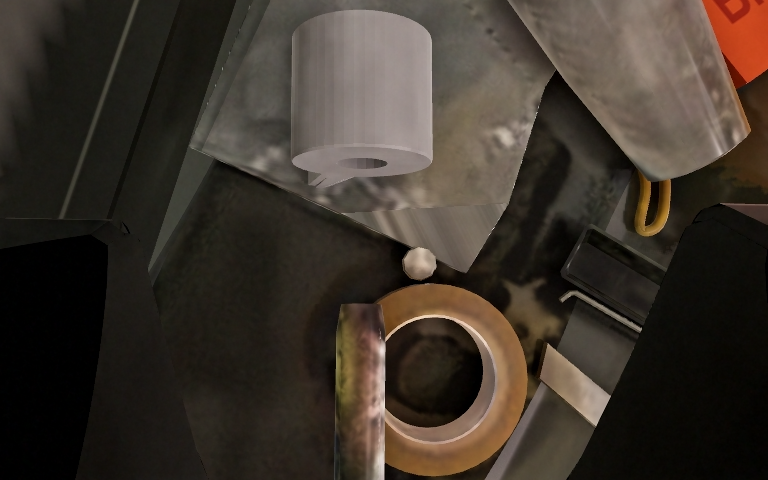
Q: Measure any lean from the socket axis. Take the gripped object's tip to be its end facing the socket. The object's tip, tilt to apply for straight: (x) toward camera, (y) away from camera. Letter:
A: x
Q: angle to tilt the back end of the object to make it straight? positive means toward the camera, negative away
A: -5°
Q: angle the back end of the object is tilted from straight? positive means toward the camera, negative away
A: +5°
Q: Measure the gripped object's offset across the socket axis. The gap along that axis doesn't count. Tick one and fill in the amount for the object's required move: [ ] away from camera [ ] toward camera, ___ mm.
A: Away from camera, 2.7 mm
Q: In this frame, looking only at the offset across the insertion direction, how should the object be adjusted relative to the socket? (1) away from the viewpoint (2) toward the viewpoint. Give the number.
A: 1
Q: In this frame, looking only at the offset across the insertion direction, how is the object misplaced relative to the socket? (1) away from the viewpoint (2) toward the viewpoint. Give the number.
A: 2
